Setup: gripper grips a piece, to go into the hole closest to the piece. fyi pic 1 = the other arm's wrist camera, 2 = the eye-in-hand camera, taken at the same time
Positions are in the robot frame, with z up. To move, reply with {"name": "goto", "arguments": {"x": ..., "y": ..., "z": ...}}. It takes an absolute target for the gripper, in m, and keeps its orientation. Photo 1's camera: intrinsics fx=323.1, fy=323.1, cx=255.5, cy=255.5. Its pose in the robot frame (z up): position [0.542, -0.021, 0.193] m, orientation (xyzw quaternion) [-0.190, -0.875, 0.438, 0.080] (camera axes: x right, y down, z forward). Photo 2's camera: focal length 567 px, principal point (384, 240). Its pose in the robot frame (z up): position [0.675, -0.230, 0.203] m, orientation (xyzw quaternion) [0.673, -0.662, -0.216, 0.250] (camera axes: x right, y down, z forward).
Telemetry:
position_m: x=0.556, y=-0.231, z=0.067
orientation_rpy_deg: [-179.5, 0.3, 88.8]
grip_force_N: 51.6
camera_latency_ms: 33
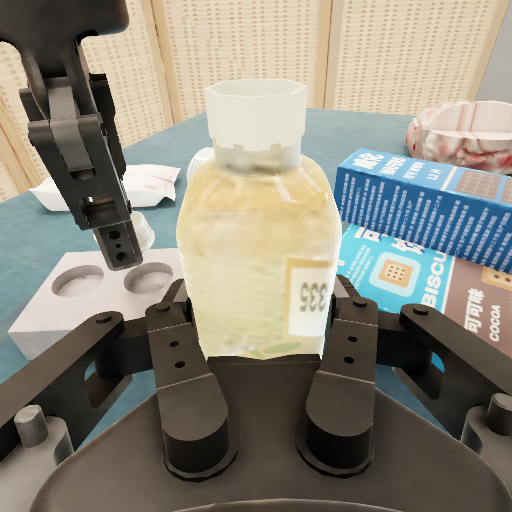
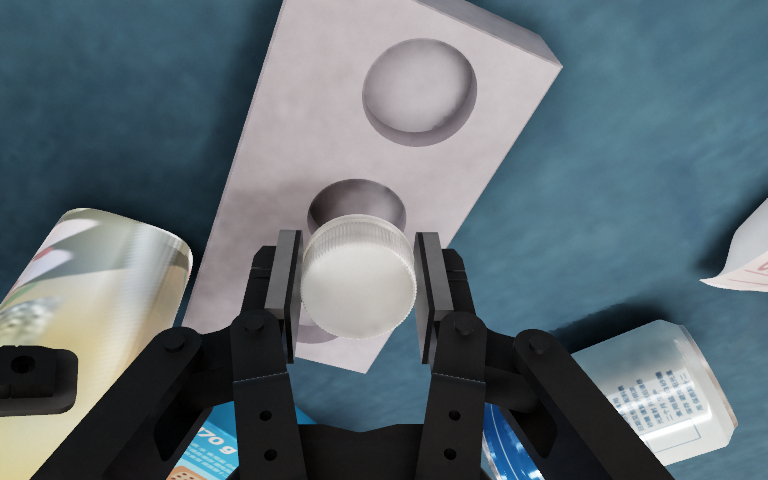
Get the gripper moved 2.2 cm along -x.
{"name": "goto", "arguments": {"x": 0.534, "y": -0.231, "z": 0.067}}
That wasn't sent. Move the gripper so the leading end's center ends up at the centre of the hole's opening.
{"name": "goto", "arguments": {"x": 0.550, "y": -0.231, "z": 0.035}}
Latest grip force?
51.6 N
